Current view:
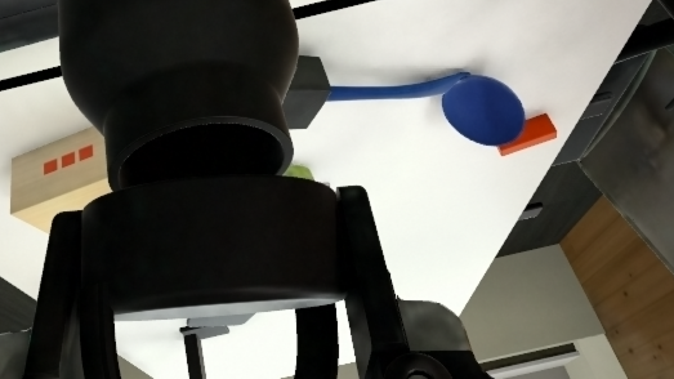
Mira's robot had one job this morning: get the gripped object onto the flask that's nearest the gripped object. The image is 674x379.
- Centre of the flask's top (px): [202, 170]
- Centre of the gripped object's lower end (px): [209, 206]
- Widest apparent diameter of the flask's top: 188 px
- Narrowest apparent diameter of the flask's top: 91 px
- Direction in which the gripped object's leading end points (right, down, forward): [-0.07, -0.93, 0.37]

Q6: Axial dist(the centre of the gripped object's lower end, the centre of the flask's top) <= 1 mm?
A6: No
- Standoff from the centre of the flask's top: 18.0 mm
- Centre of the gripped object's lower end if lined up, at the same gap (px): [213, 231]
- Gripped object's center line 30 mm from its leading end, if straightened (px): [232, 334]
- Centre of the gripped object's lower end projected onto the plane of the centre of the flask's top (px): [198, 142]

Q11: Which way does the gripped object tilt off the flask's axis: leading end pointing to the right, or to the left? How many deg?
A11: Right, 6.2°

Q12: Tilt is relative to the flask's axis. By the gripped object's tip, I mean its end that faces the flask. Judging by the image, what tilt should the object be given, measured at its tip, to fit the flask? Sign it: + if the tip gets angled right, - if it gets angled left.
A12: -6.2°

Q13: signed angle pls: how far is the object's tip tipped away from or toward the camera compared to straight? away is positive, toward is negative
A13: -13.5°

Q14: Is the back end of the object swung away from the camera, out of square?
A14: Yes

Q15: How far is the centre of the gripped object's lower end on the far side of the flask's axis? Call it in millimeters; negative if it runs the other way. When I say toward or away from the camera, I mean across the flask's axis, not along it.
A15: -15.1
